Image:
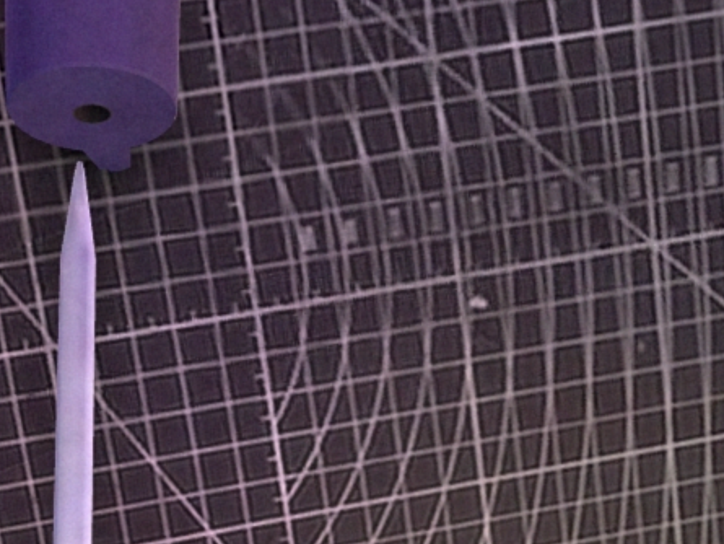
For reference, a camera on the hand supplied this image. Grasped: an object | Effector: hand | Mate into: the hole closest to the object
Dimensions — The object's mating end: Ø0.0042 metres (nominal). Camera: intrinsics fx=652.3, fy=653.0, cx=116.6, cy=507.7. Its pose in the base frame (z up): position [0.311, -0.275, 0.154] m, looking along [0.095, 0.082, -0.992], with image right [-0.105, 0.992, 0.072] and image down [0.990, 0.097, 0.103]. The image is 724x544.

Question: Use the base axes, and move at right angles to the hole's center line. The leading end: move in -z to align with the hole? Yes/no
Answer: Yes

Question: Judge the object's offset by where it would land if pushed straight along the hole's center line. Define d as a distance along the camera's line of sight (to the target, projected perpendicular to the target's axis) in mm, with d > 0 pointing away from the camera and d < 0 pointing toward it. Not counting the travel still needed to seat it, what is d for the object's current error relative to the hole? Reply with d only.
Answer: -4.1

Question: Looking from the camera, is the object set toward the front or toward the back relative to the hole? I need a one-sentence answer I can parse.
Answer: It is set toward the front.

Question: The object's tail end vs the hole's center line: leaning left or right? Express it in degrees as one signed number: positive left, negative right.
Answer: 1

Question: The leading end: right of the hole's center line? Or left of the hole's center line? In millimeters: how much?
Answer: Left, 2.2 mm

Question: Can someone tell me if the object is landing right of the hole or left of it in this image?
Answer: It's landing left of it.

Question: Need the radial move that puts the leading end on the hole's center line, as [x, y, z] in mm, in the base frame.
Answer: [-0.2, 2.3, -4.1]

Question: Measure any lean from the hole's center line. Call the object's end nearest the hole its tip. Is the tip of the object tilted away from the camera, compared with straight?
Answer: Yes

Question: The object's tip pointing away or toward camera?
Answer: away

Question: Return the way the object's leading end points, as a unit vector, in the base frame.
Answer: [-0.97, -0.08, -0.25]

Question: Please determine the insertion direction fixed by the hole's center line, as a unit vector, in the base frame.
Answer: [-1.00, -0.09, 0.00]

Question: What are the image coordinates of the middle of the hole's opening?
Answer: (92,114)

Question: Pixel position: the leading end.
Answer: (79,162)

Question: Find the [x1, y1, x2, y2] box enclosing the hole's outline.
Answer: [74, 104, 110, 122]

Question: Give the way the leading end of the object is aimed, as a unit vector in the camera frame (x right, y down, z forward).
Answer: [0.01, -0.99, 0.15]

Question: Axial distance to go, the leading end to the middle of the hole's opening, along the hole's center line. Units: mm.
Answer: 10.4 mm

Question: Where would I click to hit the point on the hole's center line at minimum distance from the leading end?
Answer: (91,172)

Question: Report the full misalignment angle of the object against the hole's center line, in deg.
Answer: 14 degrees
